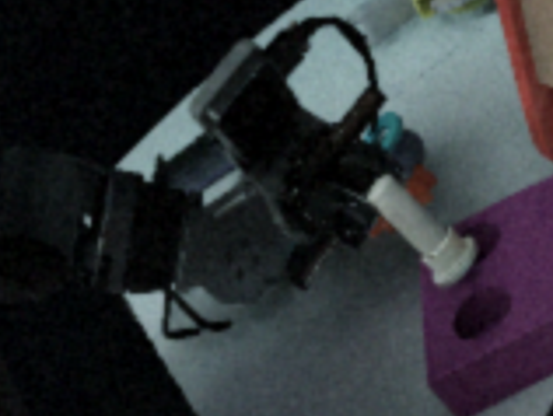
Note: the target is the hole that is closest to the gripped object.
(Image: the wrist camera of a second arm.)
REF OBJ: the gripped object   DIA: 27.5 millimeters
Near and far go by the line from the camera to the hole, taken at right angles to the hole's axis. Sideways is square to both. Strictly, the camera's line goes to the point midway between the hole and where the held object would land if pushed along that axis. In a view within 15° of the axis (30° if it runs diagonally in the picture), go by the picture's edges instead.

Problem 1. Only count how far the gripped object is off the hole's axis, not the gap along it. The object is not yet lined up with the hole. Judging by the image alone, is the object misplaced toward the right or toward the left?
Toward the left
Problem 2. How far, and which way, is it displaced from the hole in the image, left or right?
11.4 mm left
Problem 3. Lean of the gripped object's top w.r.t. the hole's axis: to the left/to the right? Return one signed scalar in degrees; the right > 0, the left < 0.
-12
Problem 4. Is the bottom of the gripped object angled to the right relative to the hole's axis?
Yes
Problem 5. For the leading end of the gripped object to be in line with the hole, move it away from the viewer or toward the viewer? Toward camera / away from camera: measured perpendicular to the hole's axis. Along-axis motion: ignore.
Away
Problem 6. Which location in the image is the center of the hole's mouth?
(473, 244)
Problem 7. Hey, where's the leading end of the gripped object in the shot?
(460, 266)
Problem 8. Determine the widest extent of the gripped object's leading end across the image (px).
58 px
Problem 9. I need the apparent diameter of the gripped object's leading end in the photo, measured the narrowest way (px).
21 px
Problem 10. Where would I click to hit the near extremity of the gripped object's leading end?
(465, 277)
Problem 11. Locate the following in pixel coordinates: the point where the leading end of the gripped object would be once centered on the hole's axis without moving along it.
(471, 240)
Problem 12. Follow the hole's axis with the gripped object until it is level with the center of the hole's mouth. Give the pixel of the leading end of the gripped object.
(462, 270)
